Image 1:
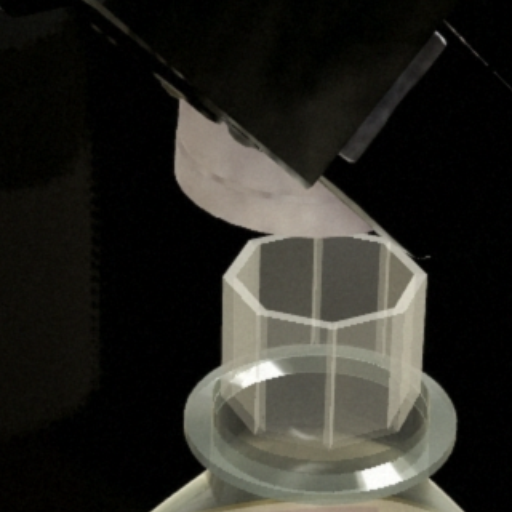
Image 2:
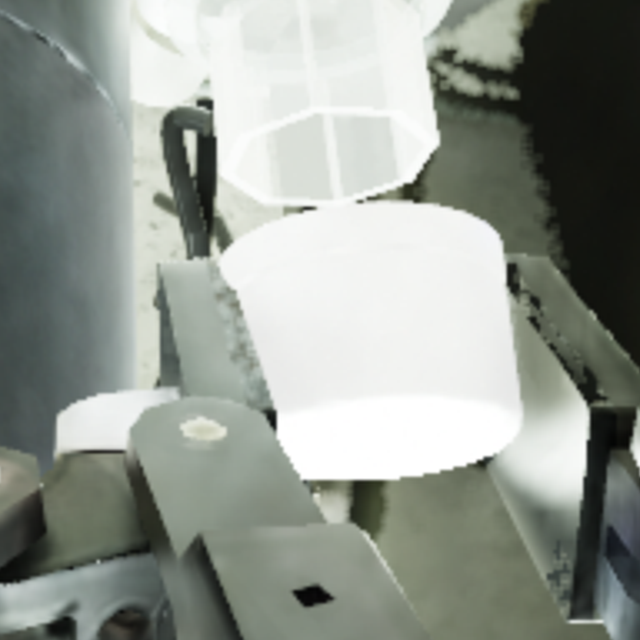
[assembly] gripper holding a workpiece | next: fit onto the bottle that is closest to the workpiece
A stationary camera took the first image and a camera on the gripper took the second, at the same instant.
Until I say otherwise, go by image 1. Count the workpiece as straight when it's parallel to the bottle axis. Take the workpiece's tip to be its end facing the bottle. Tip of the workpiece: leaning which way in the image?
Left
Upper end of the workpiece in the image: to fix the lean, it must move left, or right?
left
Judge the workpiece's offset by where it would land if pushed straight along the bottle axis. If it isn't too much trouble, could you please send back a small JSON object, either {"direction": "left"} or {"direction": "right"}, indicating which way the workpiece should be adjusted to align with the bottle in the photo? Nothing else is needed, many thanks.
{"direction": "right"}
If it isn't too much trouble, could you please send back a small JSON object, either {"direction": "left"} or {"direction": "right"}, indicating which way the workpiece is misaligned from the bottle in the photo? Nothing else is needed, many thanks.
{"direction": "left"}
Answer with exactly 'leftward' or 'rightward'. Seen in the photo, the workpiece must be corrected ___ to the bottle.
rightward
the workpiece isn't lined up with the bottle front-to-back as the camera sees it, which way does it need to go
back, away from the camera
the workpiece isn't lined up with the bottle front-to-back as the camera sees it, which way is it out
forward, toward the camera
